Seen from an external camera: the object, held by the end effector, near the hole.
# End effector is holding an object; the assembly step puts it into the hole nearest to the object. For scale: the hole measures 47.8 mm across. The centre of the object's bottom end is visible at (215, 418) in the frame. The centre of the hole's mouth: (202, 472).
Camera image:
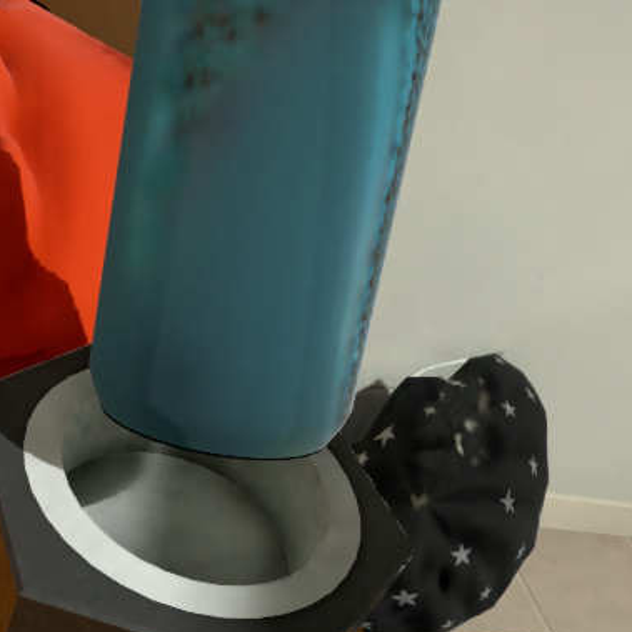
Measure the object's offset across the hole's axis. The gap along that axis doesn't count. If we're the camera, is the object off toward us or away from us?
away from us
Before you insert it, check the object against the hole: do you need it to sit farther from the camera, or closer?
Closer
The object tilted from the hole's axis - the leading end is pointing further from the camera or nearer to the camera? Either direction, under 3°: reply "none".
nearer
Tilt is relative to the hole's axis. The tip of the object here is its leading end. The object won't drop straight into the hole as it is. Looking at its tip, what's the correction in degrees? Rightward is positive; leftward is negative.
-13°
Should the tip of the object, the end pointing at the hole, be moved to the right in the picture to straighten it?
No
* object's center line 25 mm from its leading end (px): (242, 269)
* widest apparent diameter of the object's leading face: 235 px
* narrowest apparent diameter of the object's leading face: 73 px
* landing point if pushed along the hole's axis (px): (196, 460)
